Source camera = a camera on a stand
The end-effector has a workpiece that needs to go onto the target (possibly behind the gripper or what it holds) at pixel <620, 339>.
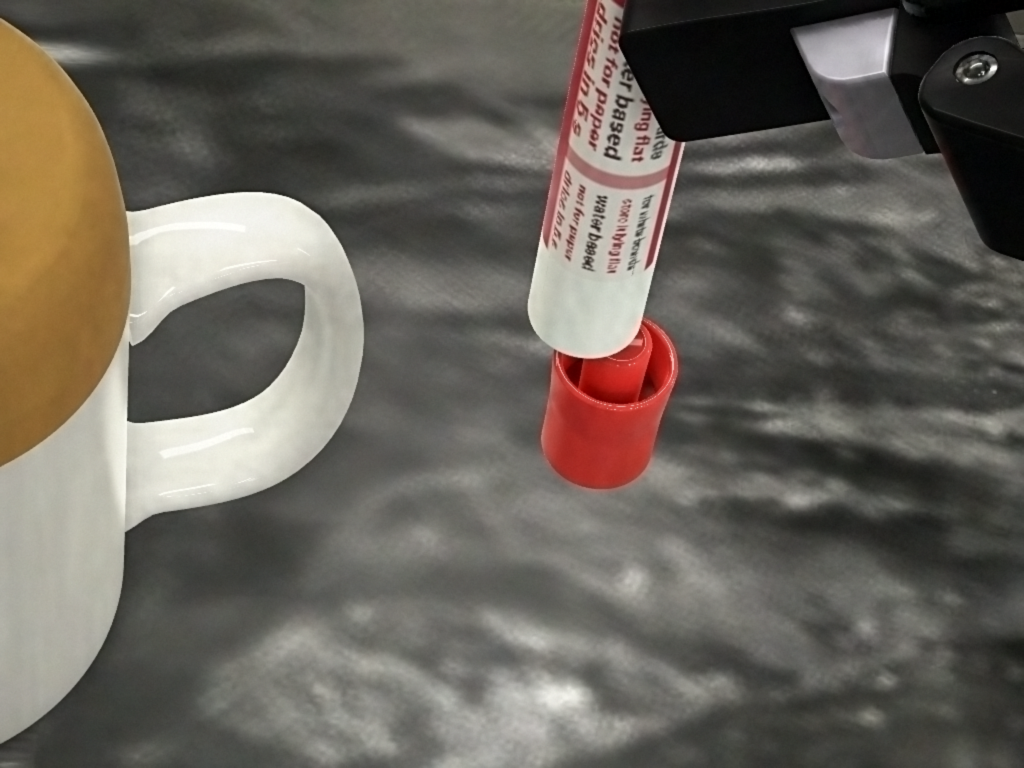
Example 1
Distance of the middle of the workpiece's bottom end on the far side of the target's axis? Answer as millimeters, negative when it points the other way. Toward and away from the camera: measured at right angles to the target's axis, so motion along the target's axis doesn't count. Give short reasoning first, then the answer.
Leading end at (583, 314), target at (620, 339)
Gap along the axis ≈ 2.1 mm
Pushed straight on, it lands at (582, 323)
Its miss has a component of 7.8 px farther from the camera
Scale that way ≈ 5.38 px/mm
Offset = 7.8 / 5.38 = 1.4 mm
So: +1.4
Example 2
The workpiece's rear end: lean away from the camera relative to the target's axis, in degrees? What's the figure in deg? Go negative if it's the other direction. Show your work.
Leading end at (583, 314)
50 mm back along its center line: (631, 95)
If it were straight, that would be at (630, 97)
The difference has a component of 2.3 px farther from the camera
At about 5.54 px/mm, that's 2.3 / 5.54 = 0.4 mm
Its rear end leans asin(0.4 / 50) = 0° that way
So: 0
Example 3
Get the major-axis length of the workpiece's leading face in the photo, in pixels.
115 px
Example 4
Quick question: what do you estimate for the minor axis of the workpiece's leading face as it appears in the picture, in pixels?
90 px
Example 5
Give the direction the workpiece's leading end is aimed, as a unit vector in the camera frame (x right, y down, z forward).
[-0.12, 0.59, 0.80]
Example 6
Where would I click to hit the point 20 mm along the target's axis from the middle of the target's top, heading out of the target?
(639, 257)
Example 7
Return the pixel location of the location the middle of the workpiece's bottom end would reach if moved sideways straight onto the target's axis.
(622, 331)
